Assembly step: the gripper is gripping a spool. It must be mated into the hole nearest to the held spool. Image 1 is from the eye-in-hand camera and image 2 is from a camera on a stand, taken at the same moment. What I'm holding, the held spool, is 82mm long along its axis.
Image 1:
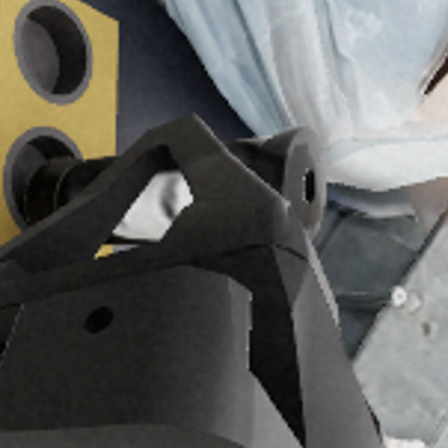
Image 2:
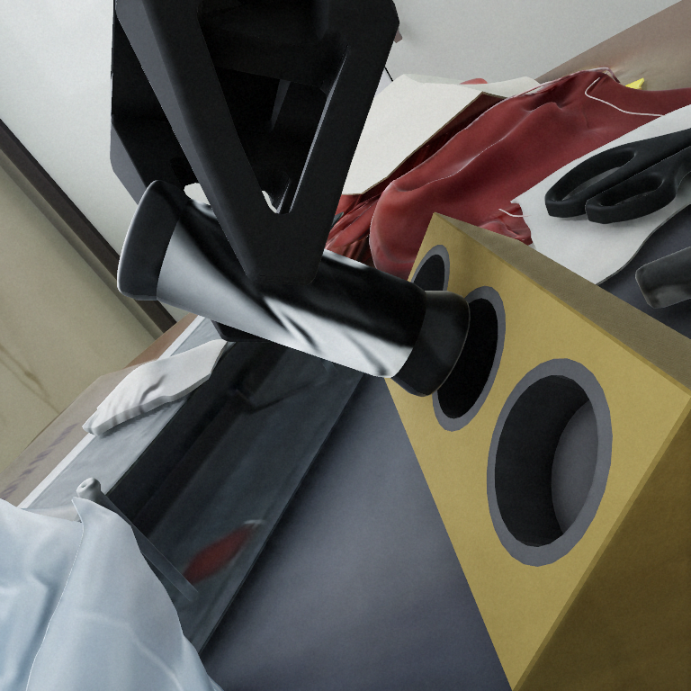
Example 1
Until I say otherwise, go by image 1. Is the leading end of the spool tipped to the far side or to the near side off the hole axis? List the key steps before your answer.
If it were straight, the spool would be seen about 46° from end-on
It's seen about 42° from end-on
Its back end leans 46 - 42 = 4° to the near side, so its leading end points to the far side
Answer: Far side
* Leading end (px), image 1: (58, 203)
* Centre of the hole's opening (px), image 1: (49, 184)
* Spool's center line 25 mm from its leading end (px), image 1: (118, 200)
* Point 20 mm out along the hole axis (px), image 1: (97, 179)
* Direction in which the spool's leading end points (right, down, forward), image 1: [-0.74, 0.07, 0.67]
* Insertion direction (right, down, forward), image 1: [-0.79, 0.07, 0.61]
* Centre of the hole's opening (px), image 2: (464, 357)
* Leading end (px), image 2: (444, 346)
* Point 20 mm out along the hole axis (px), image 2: (393, 338)
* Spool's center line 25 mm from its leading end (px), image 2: (358, 315)
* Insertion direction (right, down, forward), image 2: [0.94, 0.25, 0.23]
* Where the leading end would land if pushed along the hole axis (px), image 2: (456, 350)
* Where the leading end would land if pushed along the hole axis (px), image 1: (50, 204)
